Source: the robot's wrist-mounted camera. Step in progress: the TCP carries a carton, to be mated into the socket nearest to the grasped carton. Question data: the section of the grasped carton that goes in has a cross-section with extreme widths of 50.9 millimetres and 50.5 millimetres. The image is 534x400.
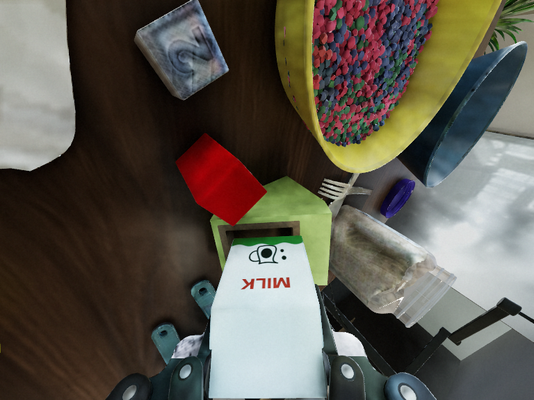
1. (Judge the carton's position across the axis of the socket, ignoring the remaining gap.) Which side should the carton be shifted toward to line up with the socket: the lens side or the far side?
the far side
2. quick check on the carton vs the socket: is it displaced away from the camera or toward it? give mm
toward the camera, 2.5 mm
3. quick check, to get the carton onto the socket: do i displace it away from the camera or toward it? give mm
away from the camera, 2.5 mm
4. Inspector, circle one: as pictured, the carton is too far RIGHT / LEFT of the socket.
Right
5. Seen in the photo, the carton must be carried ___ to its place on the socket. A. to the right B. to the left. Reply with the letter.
B
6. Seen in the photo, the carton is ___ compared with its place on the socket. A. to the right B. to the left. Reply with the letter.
A
